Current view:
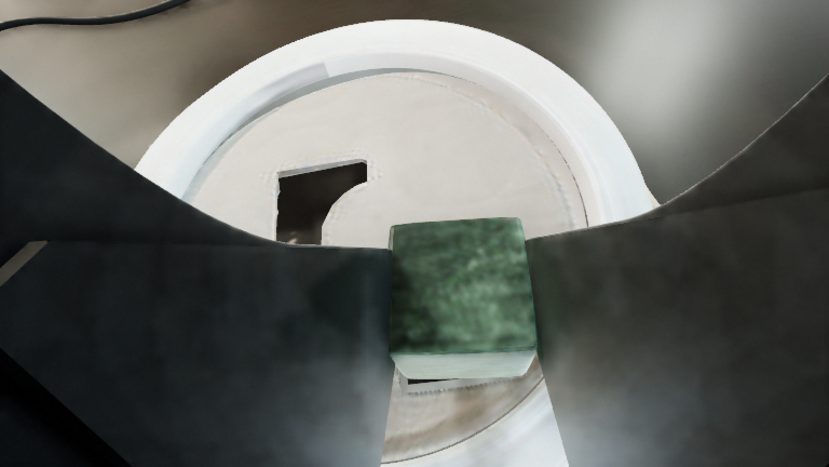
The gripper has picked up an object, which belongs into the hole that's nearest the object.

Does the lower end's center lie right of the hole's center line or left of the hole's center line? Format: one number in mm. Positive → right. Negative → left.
+2.1
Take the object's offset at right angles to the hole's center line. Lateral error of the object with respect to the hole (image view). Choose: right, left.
Right
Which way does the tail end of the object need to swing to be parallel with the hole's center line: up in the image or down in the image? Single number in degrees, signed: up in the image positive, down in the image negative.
-1
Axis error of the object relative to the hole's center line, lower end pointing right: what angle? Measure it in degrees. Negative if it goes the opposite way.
+1
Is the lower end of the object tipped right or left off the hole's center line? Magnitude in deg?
1° right
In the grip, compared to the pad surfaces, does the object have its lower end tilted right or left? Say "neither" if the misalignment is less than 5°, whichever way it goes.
neither
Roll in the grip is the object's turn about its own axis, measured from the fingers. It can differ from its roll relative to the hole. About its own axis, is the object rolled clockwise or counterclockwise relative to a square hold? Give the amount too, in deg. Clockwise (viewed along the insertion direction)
1° clockwise
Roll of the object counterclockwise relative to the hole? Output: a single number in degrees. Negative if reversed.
-8
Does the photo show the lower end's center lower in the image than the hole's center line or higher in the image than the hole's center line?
Lower
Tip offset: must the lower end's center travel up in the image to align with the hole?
Yes
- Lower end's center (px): (461, 321)
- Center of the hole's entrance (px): (454, 326)
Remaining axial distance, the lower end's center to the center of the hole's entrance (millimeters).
Hard to tell when looking along the axis: about 13 to 28 mm. A side view would settle it.
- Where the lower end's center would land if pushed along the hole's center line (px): (462, 336)
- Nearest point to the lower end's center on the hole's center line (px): (453, 310)
